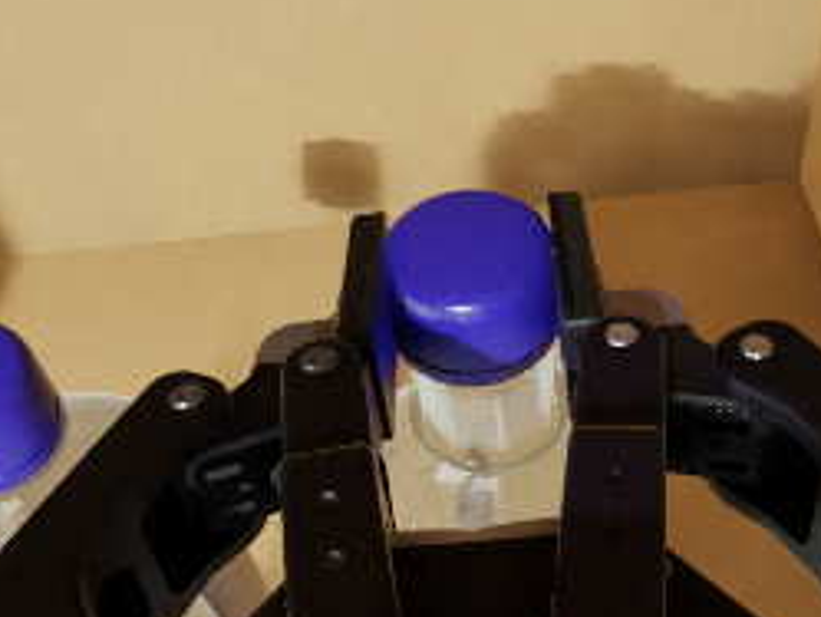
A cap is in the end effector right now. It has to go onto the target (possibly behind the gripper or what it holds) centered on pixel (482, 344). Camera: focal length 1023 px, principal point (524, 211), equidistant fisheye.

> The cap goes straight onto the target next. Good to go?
Not yet. Shift the cap 4.5 mm toward the viewer. Then slide it straight on.
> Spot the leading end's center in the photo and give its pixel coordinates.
(475, 319)
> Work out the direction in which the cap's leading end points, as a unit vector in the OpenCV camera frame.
[0.05, 0.73, 0.68]
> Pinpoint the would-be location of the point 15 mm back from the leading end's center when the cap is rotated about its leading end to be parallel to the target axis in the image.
(468, 261)
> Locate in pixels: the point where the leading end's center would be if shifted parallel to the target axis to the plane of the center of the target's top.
(476, 325)
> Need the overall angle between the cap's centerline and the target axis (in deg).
1
